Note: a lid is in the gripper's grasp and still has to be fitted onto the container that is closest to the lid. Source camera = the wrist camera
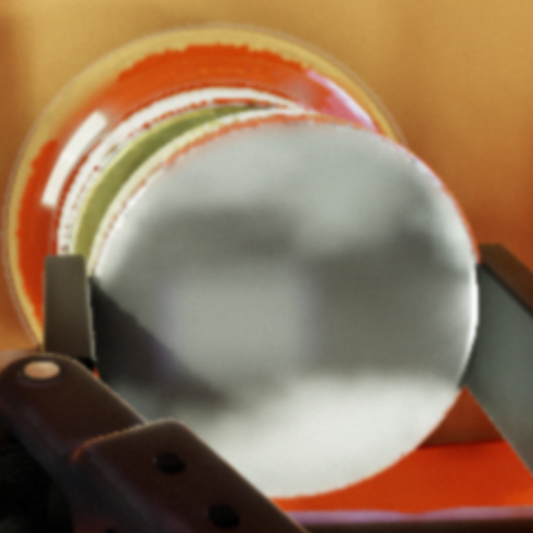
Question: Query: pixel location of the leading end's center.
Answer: (270,296)
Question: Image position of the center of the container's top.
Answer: (229,269)
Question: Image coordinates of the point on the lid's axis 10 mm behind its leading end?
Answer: (282,310)
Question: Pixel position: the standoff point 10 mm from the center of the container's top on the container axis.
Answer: (238,283)
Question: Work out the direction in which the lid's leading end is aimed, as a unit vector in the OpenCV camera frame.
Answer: [0.01, -0.19, 0.98]
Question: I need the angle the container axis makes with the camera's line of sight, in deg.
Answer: 15 deg
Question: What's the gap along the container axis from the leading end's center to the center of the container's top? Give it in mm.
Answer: 3 mm
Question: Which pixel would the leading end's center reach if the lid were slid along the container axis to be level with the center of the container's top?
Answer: (267,292)
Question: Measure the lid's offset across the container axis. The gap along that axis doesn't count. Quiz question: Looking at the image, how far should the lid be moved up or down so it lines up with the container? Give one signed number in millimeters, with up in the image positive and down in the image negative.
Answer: +4 mm
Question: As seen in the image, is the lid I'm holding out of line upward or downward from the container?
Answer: downward
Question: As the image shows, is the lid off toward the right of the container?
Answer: Yes
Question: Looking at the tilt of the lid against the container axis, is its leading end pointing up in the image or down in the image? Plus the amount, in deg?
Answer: Down, 2 deg
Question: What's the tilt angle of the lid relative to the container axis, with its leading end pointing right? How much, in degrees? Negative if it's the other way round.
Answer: -1
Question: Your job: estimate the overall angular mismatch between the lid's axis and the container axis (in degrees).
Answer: 2 deg
